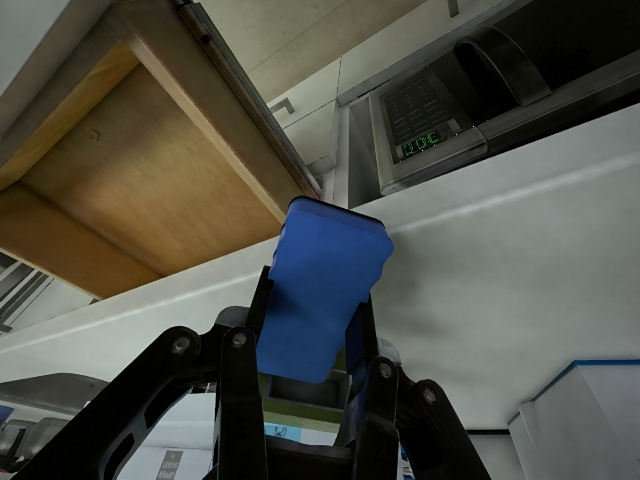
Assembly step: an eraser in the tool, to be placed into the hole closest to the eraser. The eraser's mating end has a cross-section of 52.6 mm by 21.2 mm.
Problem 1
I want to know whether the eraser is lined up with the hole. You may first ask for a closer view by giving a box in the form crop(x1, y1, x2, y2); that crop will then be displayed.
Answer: crop(150, 200, 430, 480)
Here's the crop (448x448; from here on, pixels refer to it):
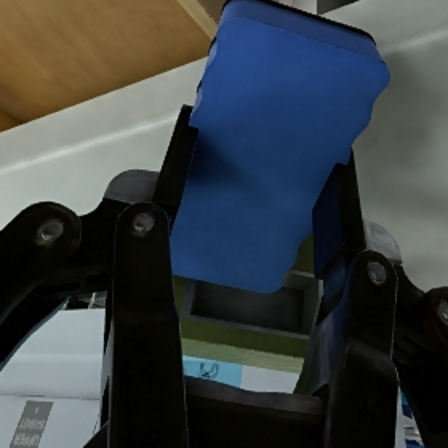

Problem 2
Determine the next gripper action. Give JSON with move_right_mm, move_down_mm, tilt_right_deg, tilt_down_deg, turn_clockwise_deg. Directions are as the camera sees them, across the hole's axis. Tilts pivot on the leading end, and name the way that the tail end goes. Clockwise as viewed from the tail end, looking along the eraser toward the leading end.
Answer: {"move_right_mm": 20.3, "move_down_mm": 9.7, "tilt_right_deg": -3, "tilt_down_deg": 20, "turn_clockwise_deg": -1}

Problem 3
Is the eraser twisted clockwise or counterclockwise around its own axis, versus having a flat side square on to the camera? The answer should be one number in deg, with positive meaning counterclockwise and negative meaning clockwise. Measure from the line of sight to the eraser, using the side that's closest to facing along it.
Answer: +13

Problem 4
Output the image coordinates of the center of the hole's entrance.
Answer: [258, 295]

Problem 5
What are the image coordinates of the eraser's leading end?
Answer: [215, 259]

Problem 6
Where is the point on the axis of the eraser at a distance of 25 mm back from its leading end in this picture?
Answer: [232, 216]

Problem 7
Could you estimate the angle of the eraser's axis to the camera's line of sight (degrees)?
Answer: 39

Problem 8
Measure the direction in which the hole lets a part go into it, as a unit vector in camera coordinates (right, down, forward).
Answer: [-0.29, 0.65, 0.71]

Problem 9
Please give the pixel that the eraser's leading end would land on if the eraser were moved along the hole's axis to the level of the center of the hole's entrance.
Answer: [211, 265]
